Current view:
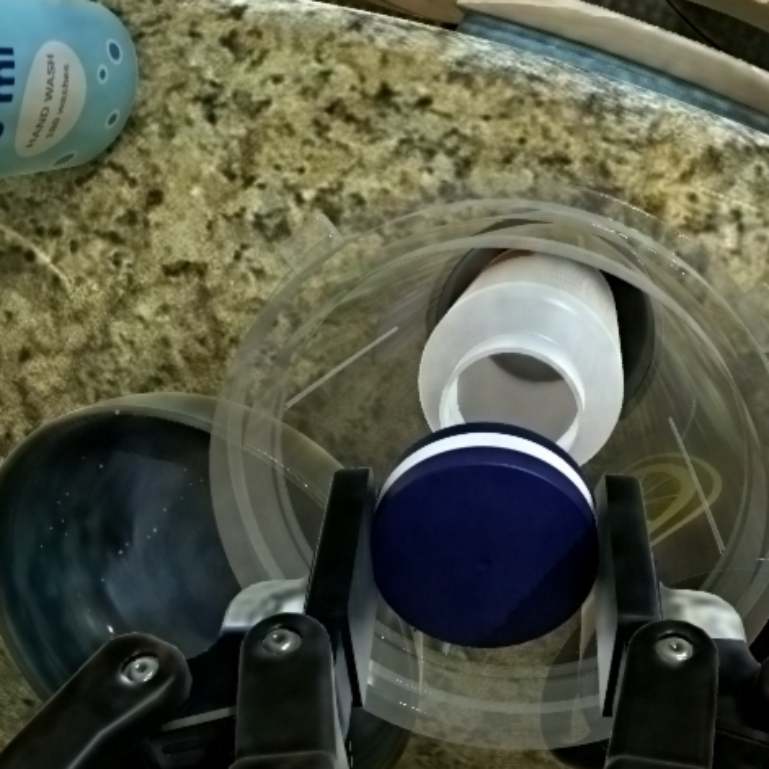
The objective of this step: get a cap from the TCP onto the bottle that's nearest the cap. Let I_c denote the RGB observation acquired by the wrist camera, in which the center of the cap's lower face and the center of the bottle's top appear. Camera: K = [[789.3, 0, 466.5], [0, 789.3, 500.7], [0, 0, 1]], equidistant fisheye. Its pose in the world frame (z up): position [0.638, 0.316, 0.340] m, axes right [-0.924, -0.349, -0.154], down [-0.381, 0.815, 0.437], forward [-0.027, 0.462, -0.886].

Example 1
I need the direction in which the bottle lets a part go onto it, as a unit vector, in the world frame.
[0.00, 0.00, -1.00]

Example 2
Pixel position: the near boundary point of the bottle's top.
[530, 349]

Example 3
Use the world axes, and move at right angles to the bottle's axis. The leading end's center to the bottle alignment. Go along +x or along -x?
+x

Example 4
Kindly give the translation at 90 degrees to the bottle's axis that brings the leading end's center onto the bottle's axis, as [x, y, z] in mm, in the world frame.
[1.8, -7.2, 0.0]

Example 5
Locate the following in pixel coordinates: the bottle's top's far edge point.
[492, 481]

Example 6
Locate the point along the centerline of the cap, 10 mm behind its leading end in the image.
[484, 552]

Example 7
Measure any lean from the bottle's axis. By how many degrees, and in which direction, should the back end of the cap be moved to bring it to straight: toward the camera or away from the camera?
4.2°, toward the camera

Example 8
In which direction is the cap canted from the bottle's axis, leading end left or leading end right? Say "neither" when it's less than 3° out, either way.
Left

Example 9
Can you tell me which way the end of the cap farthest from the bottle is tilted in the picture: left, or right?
Right

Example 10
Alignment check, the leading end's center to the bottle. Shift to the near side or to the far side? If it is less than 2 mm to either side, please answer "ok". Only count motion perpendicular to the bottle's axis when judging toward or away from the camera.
Near side

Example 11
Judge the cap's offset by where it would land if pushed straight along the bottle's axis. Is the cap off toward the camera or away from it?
away

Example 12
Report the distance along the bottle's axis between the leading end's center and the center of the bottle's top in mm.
34.4 mm

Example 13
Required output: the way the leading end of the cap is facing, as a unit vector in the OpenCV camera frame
[0.05, -0.53, 0.85]

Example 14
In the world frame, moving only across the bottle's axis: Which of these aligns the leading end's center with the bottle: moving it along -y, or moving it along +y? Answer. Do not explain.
-y

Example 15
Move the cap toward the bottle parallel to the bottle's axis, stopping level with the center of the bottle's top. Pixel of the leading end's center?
[506, 448]

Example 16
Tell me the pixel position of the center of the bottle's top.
[511, 417]

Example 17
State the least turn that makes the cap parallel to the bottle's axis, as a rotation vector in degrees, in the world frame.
[3, 8, 0]

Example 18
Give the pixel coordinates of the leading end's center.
[485, 520]

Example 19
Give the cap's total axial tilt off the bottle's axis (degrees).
8.4
